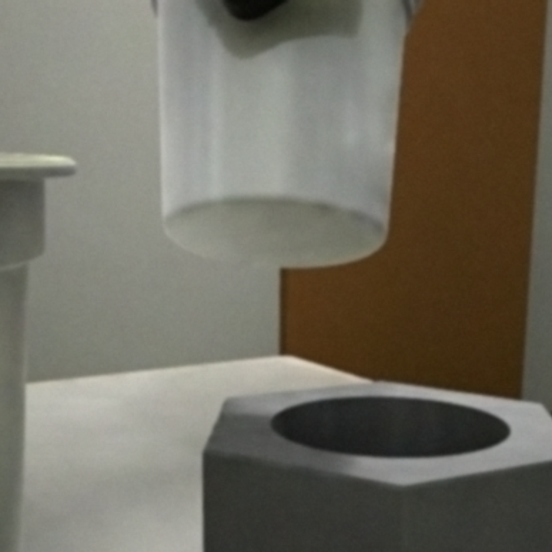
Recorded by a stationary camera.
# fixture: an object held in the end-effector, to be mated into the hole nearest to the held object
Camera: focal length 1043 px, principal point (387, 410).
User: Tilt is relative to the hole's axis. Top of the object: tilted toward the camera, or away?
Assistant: Away

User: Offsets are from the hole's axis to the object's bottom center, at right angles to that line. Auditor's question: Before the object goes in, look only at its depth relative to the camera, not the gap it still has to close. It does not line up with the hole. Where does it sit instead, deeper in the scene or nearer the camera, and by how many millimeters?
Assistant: Deeper in the scene, 5 mm

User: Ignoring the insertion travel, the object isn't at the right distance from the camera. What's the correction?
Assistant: Bring it closer to the camera.

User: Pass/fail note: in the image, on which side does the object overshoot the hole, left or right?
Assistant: Left
